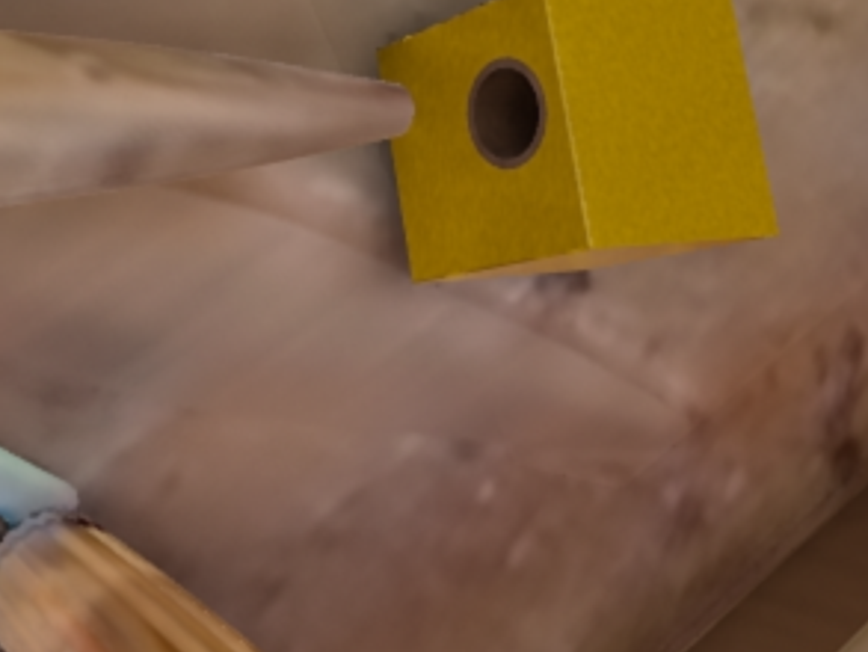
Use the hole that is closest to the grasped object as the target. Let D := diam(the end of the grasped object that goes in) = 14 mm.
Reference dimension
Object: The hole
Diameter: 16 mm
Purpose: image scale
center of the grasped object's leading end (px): [406, 109]
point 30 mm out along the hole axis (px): [364, 117]
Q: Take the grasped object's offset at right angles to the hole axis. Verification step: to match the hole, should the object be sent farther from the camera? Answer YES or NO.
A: YES
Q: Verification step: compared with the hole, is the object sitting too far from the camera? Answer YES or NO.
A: NO
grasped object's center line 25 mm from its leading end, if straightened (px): [277, 112]
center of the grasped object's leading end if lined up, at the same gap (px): [378, 116]
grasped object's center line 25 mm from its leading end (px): [275, 112]
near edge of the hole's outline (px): [539, 112]
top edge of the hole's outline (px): [504, 67]
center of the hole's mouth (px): [505, 113]
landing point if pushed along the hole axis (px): [535, 106]
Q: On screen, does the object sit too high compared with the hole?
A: Yes
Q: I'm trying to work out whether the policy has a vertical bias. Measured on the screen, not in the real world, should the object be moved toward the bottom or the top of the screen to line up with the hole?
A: Bottom
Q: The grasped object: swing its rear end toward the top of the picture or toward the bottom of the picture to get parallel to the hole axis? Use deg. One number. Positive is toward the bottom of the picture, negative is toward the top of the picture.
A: 0
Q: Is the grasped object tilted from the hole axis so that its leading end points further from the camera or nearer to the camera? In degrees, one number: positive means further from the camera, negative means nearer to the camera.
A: -1
